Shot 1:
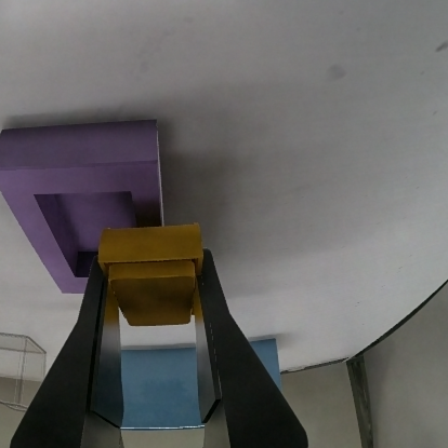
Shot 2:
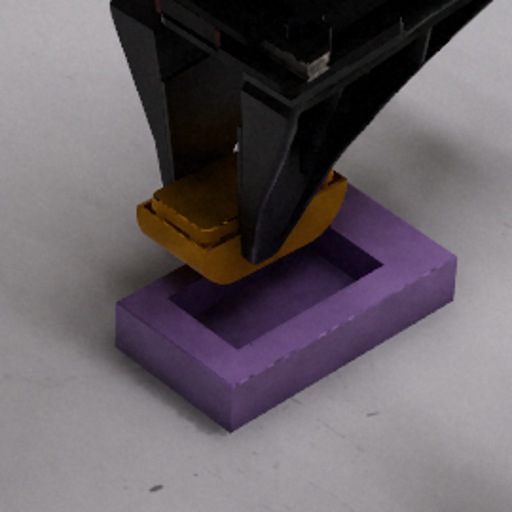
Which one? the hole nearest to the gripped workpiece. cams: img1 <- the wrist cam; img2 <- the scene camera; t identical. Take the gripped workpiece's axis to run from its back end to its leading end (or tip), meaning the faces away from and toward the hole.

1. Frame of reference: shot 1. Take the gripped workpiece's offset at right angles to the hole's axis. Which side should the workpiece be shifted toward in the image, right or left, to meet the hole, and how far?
Left, 22.8 mm
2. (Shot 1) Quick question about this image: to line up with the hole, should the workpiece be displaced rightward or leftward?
It should be displaced leftward.
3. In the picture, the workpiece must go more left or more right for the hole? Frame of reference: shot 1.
More left
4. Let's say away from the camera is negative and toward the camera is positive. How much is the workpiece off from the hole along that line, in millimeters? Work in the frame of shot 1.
-1.5 mm
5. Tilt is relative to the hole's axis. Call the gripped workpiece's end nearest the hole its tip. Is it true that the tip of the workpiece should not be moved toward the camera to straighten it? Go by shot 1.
Yes
